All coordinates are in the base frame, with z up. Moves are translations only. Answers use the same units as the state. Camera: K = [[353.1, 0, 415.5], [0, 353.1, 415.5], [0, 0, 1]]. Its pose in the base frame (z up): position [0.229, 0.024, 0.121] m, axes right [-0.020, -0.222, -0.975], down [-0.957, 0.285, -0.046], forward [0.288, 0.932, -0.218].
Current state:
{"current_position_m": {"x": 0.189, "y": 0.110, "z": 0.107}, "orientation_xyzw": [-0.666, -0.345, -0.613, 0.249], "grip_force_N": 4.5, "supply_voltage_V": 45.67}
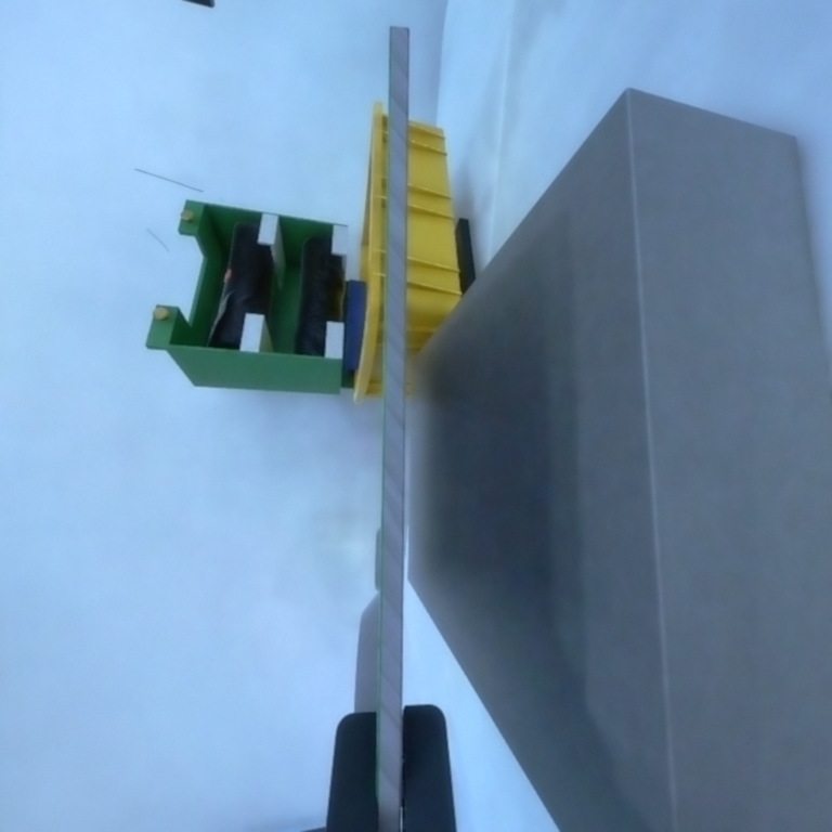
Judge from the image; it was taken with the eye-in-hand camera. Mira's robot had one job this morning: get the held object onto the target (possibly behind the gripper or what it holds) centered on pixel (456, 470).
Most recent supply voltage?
45.67 V
